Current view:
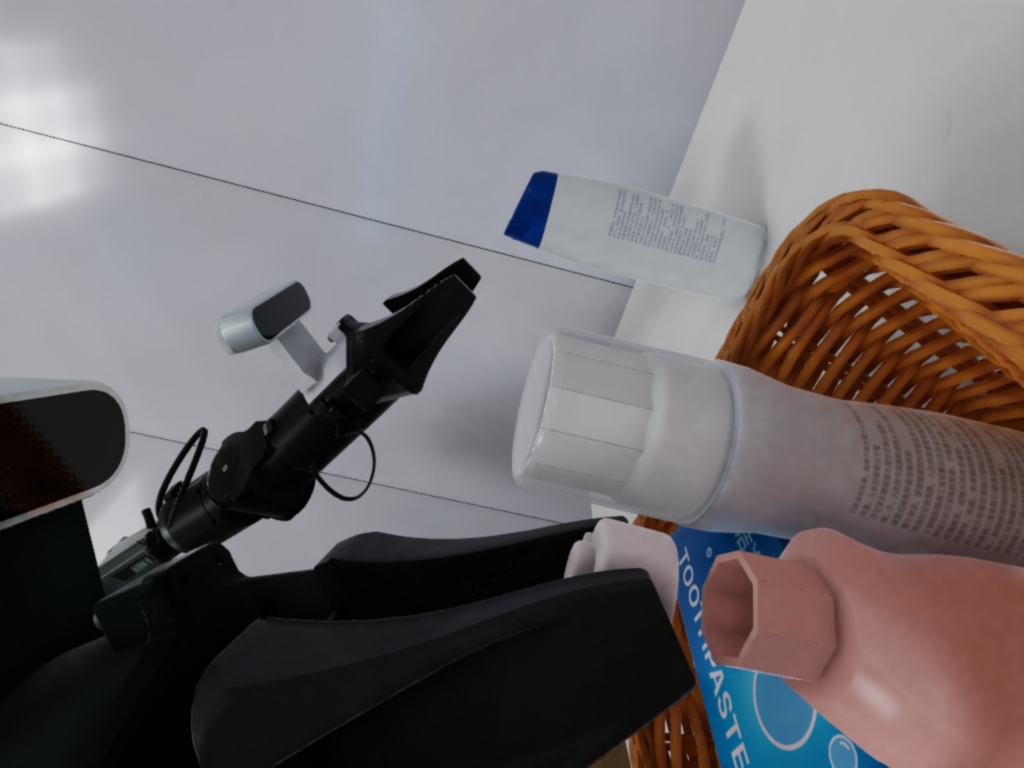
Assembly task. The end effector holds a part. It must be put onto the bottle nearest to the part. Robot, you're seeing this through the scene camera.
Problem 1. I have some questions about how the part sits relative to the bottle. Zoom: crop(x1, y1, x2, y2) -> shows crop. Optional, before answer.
crop(540, 440, 840, 740)
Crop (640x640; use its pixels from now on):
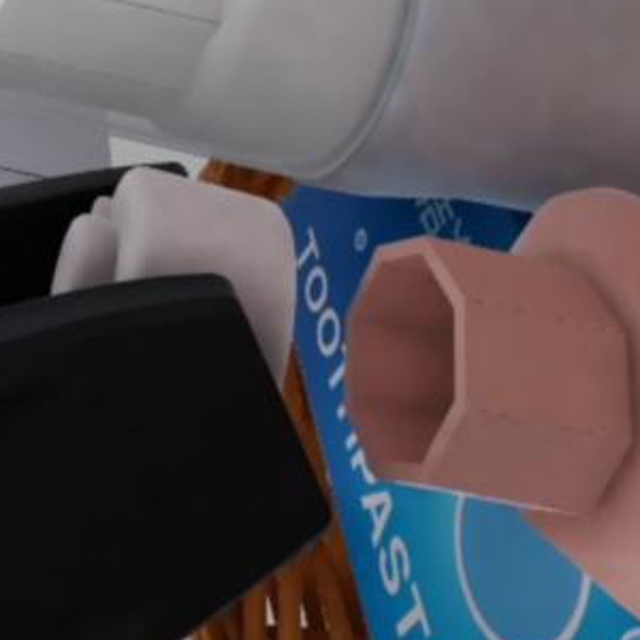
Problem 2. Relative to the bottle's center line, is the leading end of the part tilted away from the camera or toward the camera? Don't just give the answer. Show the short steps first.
If it were straight, the part would be seen about 67° from end-on
It's seen about 74° from end-on
Its tail end leans 74 - 67 = 7° away from the camera, so its leading end points toward the camera
Answer: toward
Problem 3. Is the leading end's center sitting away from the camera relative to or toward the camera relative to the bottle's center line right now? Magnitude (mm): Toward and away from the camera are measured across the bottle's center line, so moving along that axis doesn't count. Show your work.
Leading end at (253, 338), bottle at (399, 358)
Gap along the axis ≈ 6.6 mm
Pushed straight on, it lands at (319, 351)
Its miss has a component of 80.7 px away from the camera
Scale that way ≈ 5.63 px/mm
Offset = 80.7 / 5.63 = 14.3 mm
Answer: away, 14.3 mm
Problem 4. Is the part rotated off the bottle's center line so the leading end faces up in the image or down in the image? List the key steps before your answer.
Leading end at (253, 338)
10 mm back along its center line: (148, 310)
If it were straight, that would be at (151, 317)
The difference has a component of 7.3 px up in the image
At about 11.29 px/mm, that's 7.3 / 11.29 = 0.6 mm
Its tail end leans asin(0.6 / 10) = 3° that way, so its leading end points down in the image
Answer: down
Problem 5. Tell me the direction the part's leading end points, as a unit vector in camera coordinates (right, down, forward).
[0.97, 0.25, -0.05]
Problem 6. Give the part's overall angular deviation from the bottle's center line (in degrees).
8°
